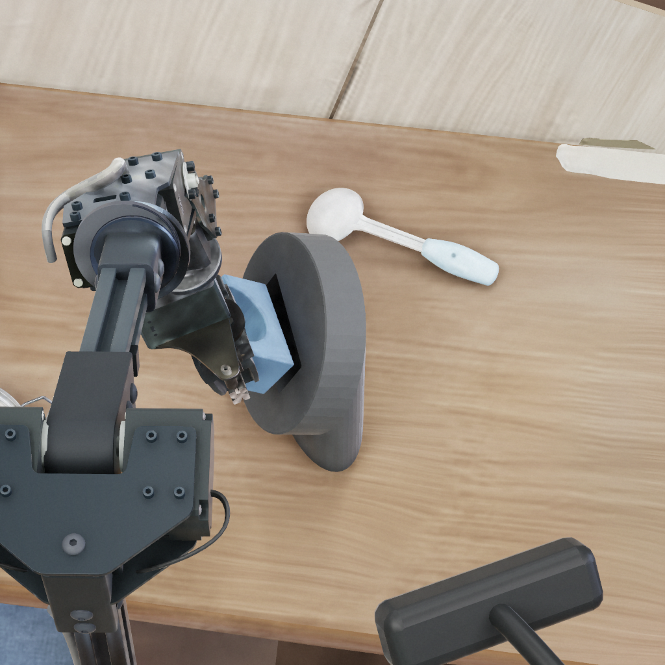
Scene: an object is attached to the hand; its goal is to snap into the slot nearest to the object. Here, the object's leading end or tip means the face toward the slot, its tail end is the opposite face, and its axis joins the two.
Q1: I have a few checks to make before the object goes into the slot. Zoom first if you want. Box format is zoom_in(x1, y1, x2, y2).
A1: zoom_in(150, 240, 360, 450)
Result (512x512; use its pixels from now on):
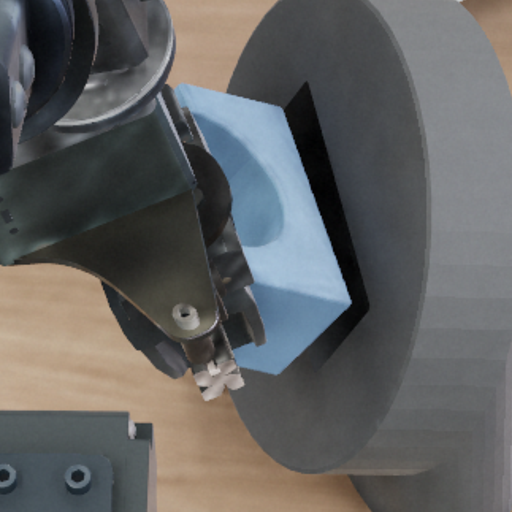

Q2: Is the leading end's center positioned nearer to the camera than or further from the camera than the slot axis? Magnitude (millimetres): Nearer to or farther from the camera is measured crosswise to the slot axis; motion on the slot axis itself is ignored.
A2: 2 mm nearer

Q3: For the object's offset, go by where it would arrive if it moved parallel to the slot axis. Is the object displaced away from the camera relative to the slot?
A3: No

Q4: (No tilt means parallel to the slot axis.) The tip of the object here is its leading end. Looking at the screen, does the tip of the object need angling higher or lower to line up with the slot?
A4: Higher

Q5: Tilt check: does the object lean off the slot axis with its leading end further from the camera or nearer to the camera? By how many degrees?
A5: 11.0° further

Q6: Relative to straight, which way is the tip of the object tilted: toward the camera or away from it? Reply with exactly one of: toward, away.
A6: away

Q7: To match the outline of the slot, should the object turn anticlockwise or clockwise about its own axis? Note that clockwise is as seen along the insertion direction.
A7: clockwise

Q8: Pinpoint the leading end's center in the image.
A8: [280, 240]

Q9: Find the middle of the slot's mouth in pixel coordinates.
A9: [311, 226]

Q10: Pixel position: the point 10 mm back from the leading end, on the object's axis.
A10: [248, 231]

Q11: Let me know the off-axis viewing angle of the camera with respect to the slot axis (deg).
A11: 62.6

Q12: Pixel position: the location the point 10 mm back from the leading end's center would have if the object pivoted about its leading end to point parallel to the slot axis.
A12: [242, 239]

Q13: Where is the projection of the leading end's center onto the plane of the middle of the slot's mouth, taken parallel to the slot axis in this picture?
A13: [315, 241]
